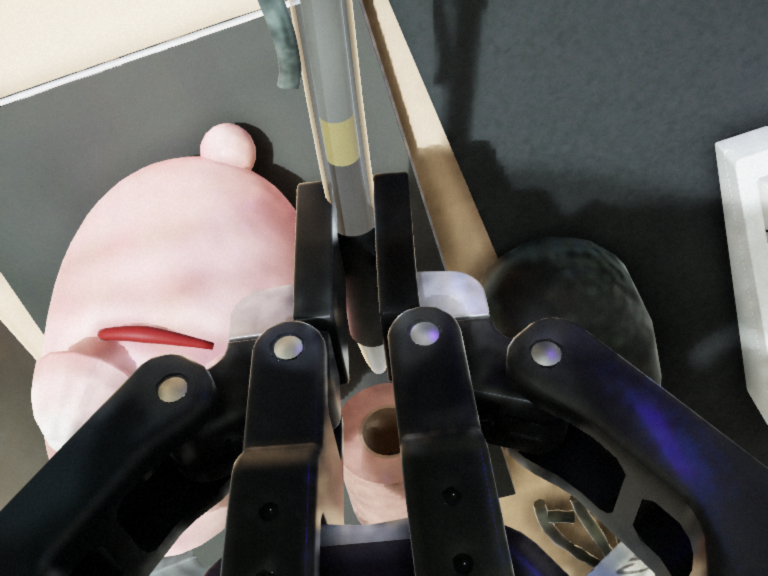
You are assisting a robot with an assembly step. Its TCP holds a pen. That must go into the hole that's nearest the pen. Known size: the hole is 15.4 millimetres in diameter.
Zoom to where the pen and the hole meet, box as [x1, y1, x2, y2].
[300, 250, 560, 510]
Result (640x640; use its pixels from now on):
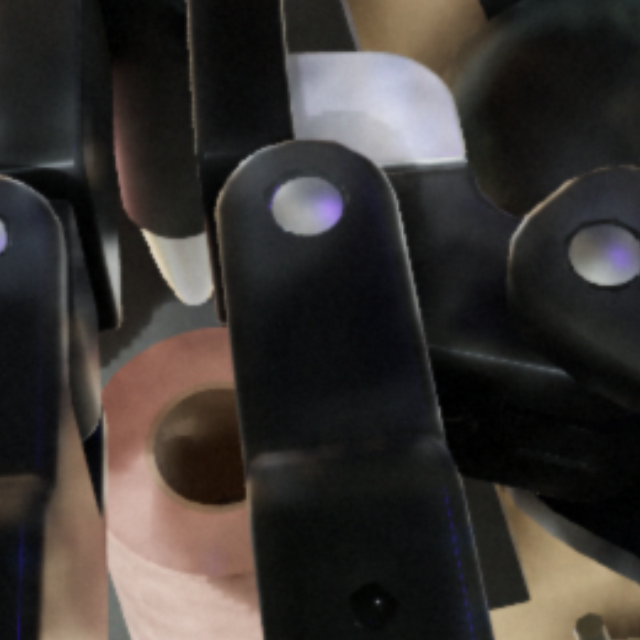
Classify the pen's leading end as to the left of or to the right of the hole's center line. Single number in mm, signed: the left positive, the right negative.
-0.6
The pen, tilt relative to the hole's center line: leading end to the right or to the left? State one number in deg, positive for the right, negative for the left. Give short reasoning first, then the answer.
Leading end at (194,290)
30 mm back along its center line: (167,113)
If it were straight, that would be at (160,115)
The difference has a component of 7.5 px to the right
At about 10.72 px/mm, that's 7.5 / 10.72 = 0.7 mm
Its rear end leans asin(0.7 / 30) = 1° that way, so its leading end points to the left
Answer: -1
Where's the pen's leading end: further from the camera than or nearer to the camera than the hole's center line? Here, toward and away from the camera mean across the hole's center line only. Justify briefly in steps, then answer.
Leading end at (194,290), hole at (218,445)
Gap along the axis ≈ 30.8 mm
Pushed straight in, it lands at (221,433)
Its miss has a component of 11.5 px further from the camera
Scale that way ≈ 7.52 px/mm
Offset = 11.5 / 7.52 = 1.5 mm
Answer: further
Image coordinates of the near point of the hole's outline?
(230,504)
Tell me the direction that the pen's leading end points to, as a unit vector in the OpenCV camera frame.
[0.08, 0.63, 0.77]
